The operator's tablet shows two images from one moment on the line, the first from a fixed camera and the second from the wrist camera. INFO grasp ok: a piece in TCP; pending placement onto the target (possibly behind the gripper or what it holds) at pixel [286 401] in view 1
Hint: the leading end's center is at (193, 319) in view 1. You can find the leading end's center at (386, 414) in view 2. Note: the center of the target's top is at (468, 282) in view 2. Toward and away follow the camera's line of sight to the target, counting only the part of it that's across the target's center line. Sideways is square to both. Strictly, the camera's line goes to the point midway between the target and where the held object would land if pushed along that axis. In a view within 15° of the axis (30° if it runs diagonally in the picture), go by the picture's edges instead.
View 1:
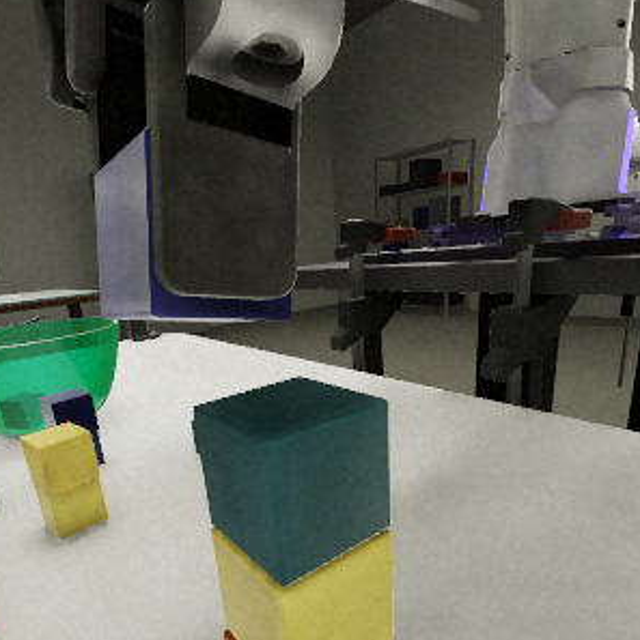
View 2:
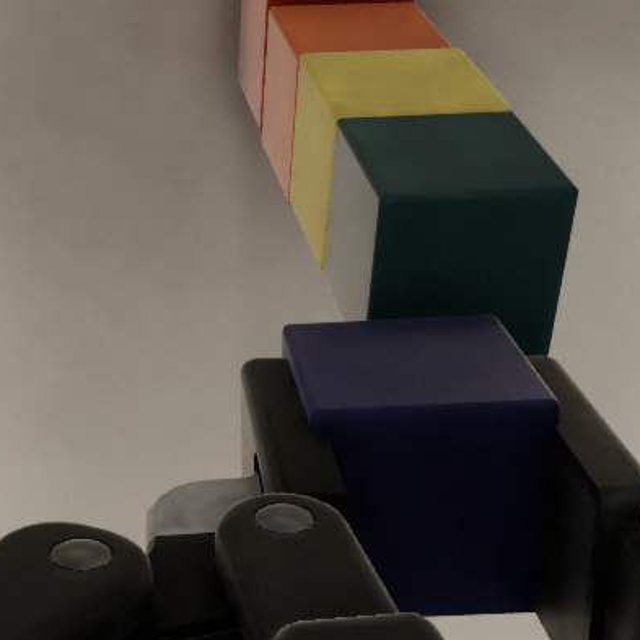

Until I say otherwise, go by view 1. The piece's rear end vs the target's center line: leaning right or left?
Right
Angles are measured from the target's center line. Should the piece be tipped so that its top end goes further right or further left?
left
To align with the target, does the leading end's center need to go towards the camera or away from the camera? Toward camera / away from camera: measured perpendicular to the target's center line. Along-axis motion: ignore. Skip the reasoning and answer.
Towards
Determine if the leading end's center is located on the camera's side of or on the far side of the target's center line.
Far side
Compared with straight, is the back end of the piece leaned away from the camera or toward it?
Away from the camera
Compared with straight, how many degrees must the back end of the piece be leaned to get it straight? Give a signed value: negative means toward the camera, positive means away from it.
-9°
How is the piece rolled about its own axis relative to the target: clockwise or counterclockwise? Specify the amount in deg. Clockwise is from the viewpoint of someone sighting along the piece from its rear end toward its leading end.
2° counterclockwise
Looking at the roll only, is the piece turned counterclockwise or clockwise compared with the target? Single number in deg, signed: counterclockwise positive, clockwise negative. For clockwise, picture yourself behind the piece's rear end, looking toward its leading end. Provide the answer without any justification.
2
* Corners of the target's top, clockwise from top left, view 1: (189, 405), (300, 374), (392, 398), (266, 443)
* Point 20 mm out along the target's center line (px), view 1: (276, 286)
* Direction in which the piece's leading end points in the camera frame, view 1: [-0.01, 0.99, 0.15]
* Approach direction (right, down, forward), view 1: [0.09, 0.95, 0.31]
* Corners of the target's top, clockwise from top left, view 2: (380, 196), (583, 187), (550, 362), (361, 371)
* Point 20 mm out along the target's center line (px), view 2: (520, 367)
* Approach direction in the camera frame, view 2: [-0.07, -0.52, 0.85]
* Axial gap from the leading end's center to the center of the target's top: 15.1 mm
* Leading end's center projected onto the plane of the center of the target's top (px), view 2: (357, 348)
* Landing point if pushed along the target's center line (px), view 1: (205, 399)
